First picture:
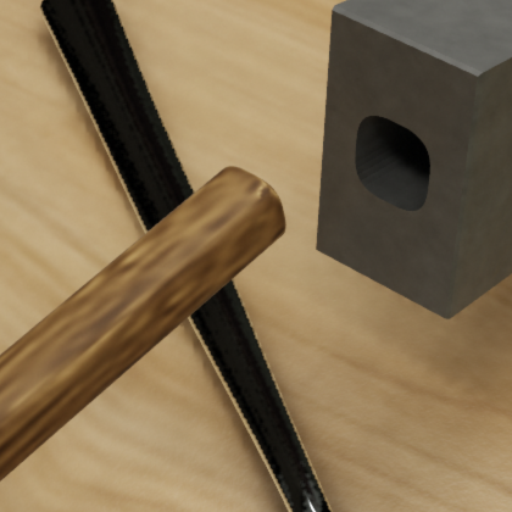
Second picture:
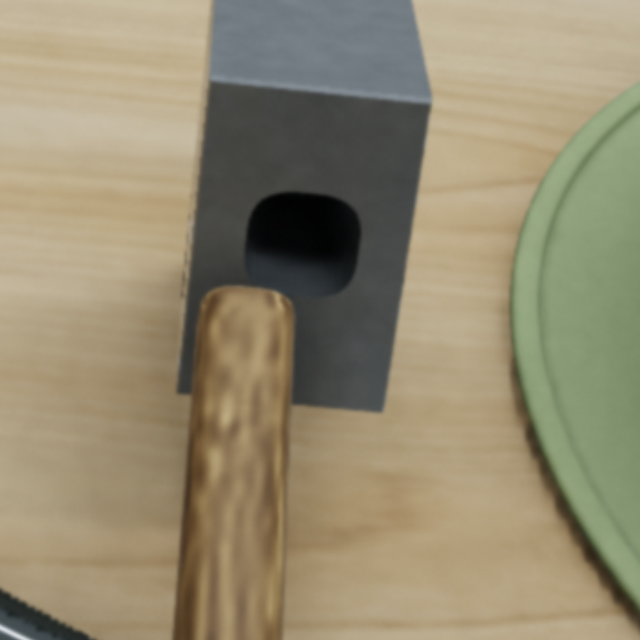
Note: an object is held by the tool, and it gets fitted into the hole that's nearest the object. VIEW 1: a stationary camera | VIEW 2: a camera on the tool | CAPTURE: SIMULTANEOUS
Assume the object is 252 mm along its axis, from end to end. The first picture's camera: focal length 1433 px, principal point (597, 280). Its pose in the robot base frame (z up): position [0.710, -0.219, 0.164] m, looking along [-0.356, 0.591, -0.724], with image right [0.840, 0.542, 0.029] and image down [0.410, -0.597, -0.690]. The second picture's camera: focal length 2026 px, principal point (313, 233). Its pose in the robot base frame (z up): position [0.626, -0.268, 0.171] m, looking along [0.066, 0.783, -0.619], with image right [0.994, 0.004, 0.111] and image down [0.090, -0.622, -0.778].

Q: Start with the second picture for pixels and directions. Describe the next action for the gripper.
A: Swing the object's back end 2° to the right and 16° toward the viewer, pivoting on its leading end. Shift the object 4.6 mm to the right and 0.8 mm away from the viewer. Then guide it straight in.
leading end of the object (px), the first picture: (258, 197)
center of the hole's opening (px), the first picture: (392, 163)
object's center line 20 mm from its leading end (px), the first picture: (102, 331)
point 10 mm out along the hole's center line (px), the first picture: (326, 200)
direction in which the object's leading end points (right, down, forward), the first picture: [0.55, -0.62, 0.56]
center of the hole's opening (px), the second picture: (302, 245)
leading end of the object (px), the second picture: (245, 317)
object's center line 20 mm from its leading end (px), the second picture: (234, 515)
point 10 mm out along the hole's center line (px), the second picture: (304, 299)
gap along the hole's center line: 14.4 mm
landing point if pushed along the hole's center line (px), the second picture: (247, 238)
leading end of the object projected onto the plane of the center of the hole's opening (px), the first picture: (356, 144)
